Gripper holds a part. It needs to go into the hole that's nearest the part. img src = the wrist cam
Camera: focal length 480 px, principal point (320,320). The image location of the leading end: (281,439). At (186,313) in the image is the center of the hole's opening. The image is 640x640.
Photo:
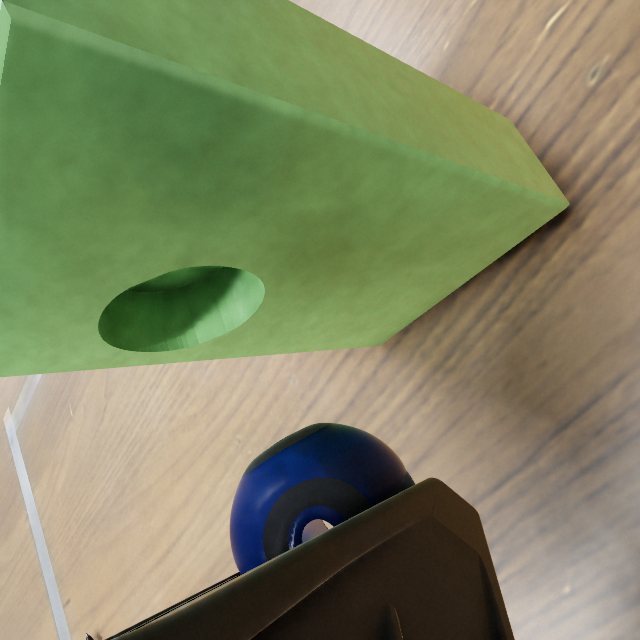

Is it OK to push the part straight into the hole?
No. Swing the part's tail end 11 degrees to the left and 9 degrees nearer to the camera, pivoting on its leading end. Move the part 10.3 mm to the left and 5.5 mm further from the camera. Then guide it straight in.
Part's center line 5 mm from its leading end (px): (294,463)
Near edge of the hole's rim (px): (168,271)
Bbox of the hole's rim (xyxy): [98, 265, 264, 352]
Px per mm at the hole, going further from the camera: 2.1
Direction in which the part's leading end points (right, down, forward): [-0.51, -0.84, 0.18]
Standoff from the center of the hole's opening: 33.7 mm
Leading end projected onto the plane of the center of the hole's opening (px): (229,288)
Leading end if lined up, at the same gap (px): (230,463)
